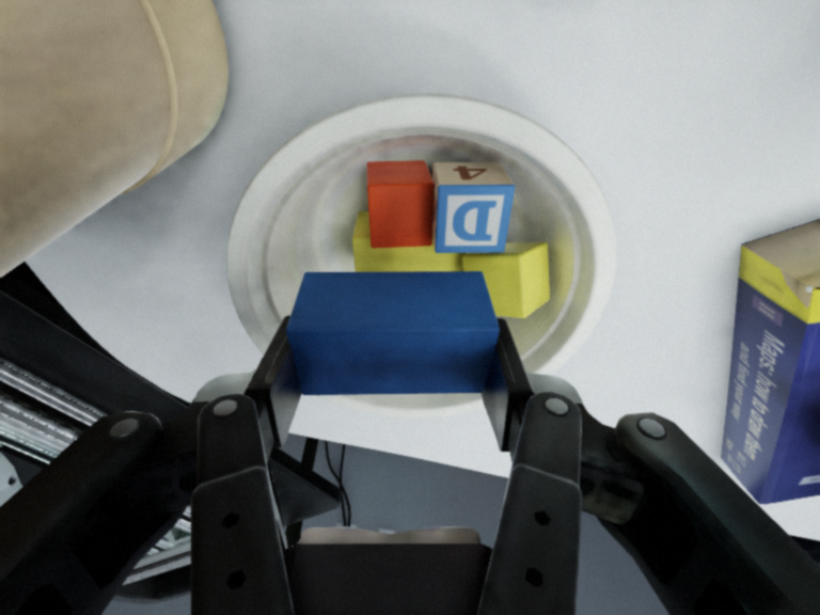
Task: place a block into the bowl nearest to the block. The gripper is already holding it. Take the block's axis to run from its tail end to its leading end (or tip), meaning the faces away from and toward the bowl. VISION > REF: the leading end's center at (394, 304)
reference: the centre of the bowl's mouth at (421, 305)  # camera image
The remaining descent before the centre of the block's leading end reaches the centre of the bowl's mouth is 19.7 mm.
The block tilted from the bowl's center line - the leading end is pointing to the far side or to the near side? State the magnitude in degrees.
0 degrees
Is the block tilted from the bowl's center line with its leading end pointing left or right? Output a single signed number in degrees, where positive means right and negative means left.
-1
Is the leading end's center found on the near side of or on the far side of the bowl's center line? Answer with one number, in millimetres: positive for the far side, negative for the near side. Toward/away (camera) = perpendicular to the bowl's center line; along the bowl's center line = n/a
-16.6
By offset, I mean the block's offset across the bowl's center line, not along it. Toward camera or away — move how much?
16.6 mm away from the camera.
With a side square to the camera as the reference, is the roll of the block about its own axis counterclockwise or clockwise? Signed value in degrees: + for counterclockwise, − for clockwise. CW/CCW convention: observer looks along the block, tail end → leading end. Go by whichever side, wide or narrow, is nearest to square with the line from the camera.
1
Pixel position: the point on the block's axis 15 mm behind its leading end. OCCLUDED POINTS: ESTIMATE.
(394, 333)
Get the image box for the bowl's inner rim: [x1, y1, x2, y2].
[248, 127, 595, 408]
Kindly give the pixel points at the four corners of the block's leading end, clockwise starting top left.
(304, 270), (482, 270), (473, 332), (316, 334)
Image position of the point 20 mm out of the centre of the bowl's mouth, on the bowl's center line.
(423, 338)
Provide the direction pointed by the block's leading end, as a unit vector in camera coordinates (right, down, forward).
[-0.03, -0.63, 0.78]
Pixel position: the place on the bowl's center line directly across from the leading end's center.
(423, 338)
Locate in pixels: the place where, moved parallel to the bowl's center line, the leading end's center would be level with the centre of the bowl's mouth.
(395, 272)
